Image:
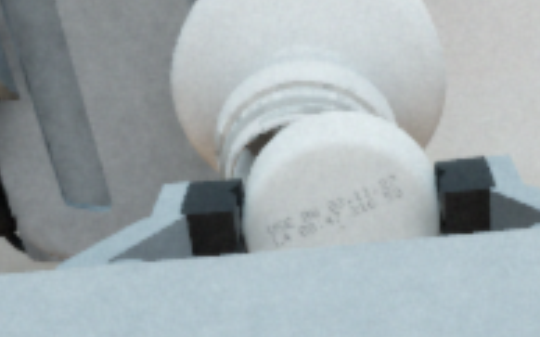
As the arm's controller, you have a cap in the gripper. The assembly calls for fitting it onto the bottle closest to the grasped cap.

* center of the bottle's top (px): (305, 186)
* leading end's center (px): (342, 200)
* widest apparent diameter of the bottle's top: 160 px
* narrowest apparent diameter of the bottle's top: 130 px
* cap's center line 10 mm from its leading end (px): (342, 222)
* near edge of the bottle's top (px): (305, 117)
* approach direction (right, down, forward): [-0.04, -0.55, 0.83]
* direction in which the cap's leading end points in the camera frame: [-0.05, -0.37, 0.93]
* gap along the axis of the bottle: 6.0 mm
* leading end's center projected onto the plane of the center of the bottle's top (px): (342, 183)
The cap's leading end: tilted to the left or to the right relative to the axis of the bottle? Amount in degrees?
0°
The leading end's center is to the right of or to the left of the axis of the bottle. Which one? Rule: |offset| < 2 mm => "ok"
right
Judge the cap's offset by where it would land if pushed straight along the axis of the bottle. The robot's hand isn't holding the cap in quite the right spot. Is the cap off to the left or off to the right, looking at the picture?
It's off to the right.
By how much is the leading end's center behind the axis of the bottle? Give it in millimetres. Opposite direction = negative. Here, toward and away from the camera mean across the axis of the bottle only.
-0.9
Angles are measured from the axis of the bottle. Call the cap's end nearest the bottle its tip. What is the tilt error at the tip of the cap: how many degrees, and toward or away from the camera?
11° away from the camera
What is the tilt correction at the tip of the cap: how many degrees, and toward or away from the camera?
11° toward the camera
